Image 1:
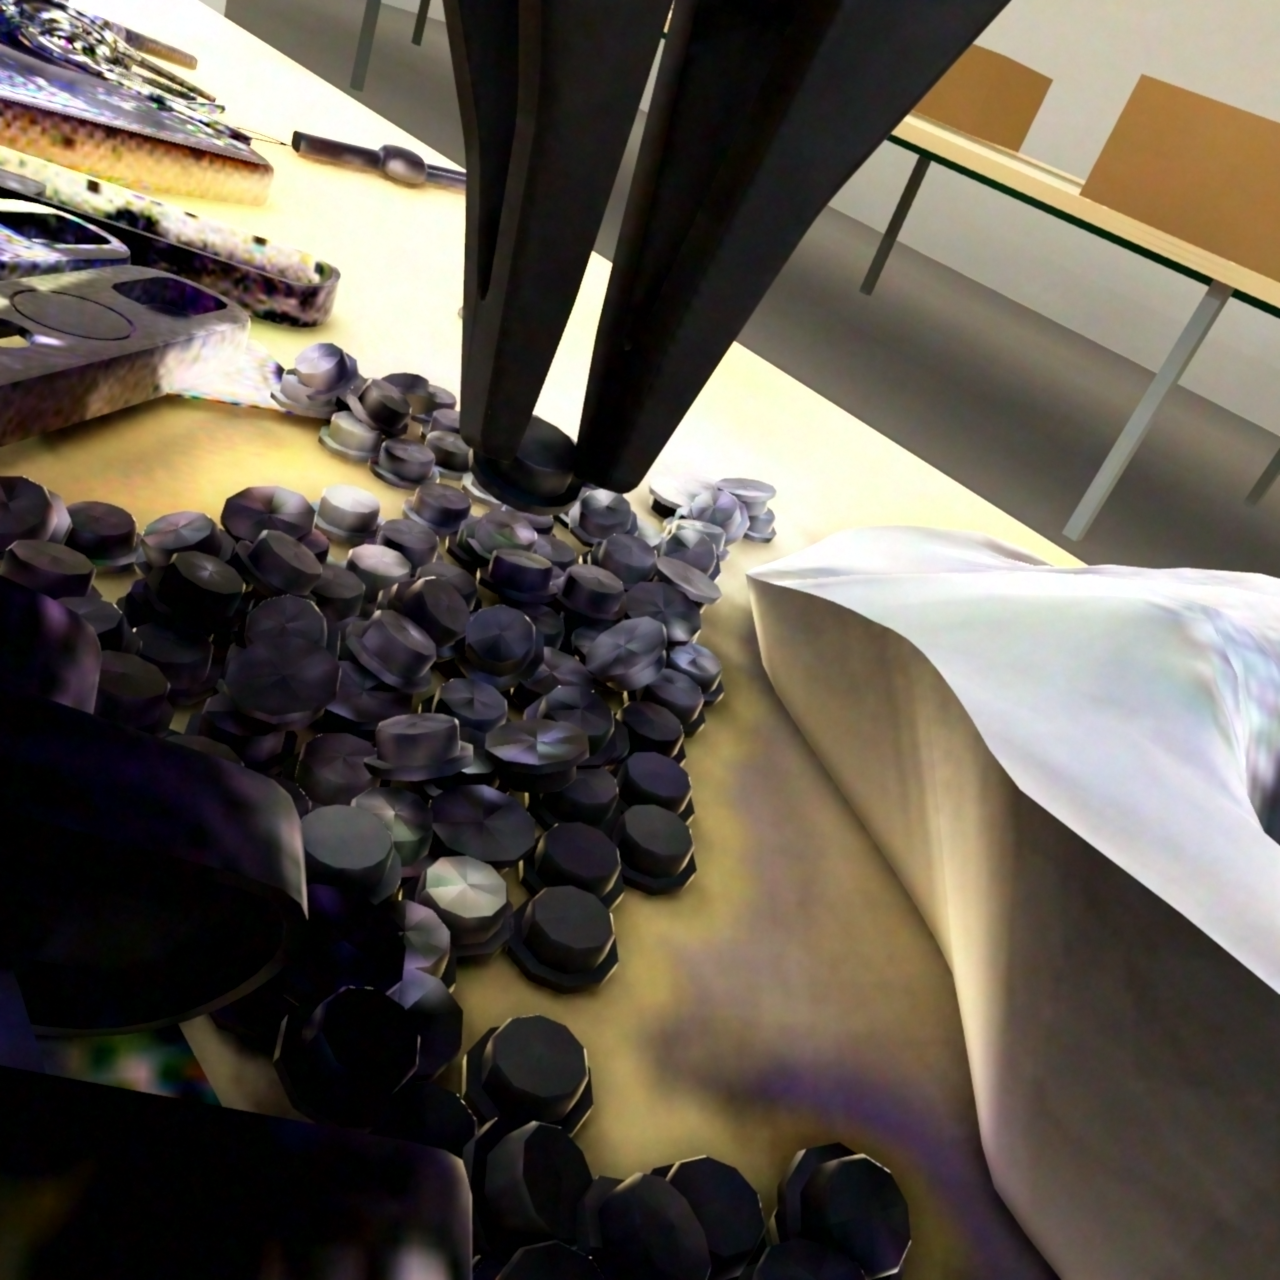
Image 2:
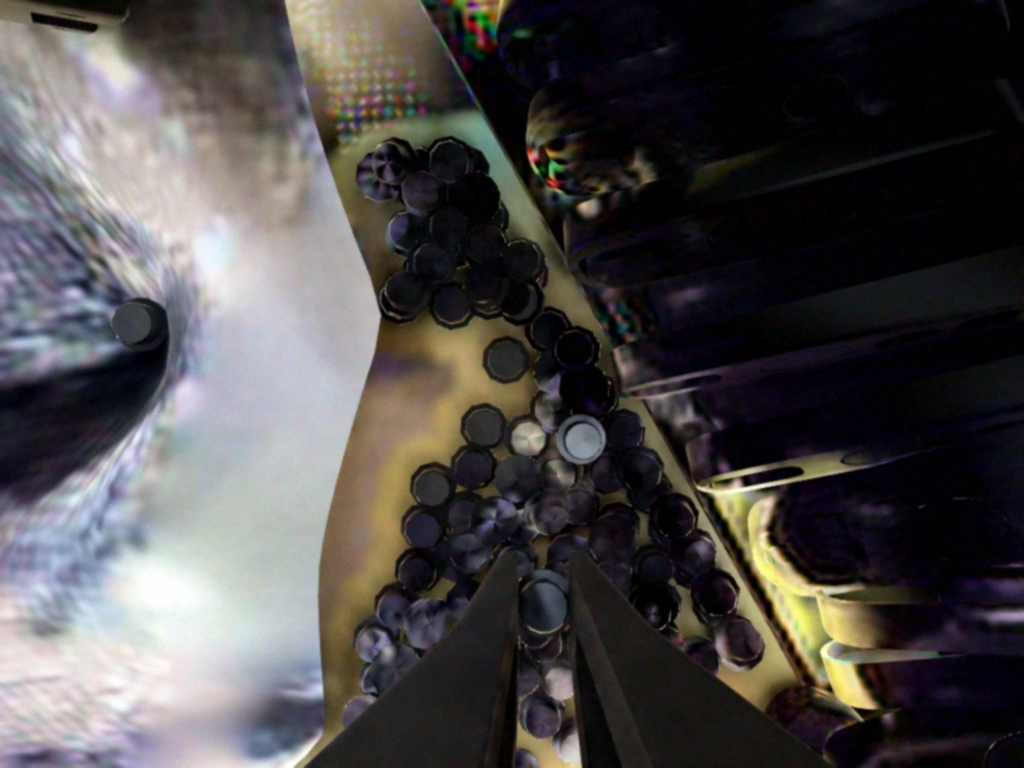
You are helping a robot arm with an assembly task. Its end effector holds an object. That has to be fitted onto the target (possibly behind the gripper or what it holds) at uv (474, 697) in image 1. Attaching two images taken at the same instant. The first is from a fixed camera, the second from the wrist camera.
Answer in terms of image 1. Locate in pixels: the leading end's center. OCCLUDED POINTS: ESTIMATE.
(523, 475)

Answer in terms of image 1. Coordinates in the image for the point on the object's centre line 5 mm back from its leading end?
(539, 441)

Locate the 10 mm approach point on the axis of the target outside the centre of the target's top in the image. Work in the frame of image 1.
(494, 636)

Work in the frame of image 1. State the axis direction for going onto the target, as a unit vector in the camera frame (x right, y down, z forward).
[-0.33, 0.81, 0.48]

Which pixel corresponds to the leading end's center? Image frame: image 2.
(542, 602)

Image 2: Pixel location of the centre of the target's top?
(515, 567)

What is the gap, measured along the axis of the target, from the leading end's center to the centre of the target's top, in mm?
35 mm

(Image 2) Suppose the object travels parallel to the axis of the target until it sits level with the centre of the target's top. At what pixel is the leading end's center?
(530, 547)

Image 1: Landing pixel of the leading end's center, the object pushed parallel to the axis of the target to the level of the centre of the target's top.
(446, 717)

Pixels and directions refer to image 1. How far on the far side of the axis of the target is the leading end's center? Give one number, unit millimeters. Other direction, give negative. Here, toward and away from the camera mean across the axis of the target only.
-6

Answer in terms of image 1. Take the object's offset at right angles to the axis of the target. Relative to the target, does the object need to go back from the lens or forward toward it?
Back from the lens, 6 mm.

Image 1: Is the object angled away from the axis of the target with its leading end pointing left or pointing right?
left

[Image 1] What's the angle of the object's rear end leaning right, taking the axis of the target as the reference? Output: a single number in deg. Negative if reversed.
5.8

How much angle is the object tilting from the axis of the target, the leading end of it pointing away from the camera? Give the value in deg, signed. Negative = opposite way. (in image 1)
11.9

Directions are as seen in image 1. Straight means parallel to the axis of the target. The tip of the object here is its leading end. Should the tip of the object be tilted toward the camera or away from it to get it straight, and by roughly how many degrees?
Toward the camera, 11.9°

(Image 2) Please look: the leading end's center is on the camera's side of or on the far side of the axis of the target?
camera's side

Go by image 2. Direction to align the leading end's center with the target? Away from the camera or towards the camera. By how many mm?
away, 5 mm

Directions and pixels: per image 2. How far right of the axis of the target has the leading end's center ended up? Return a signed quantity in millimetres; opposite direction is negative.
5

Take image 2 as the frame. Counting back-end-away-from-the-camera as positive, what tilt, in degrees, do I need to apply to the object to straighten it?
13.2 degrees

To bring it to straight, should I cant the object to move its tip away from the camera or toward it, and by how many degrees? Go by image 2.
Tip toward the camera, 13.2°
